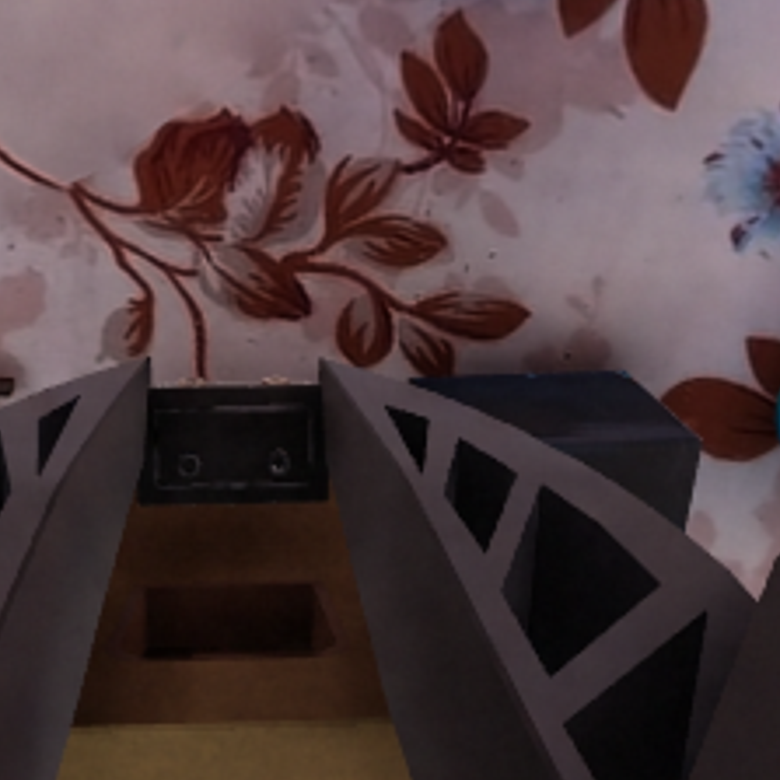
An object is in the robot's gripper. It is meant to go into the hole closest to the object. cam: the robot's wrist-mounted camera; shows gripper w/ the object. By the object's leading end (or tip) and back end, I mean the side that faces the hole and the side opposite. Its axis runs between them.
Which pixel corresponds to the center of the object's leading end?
(233, 493)
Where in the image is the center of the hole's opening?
(228, 618)
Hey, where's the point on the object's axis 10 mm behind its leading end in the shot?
(233, 419)
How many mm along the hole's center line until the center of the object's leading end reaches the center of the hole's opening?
10 mm
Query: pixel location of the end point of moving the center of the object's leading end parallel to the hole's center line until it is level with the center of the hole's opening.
(233, 557)
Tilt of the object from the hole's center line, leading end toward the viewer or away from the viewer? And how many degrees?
17° toward
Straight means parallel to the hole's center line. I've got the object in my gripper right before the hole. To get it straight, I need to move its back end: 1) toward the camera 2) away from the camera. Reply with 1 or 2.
1
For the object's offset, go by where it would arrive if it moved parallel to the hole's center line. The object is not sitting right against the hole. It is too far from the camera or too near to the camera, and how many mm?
Too far from the camera, by 11 mm.
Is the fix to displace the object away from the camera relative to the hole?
No
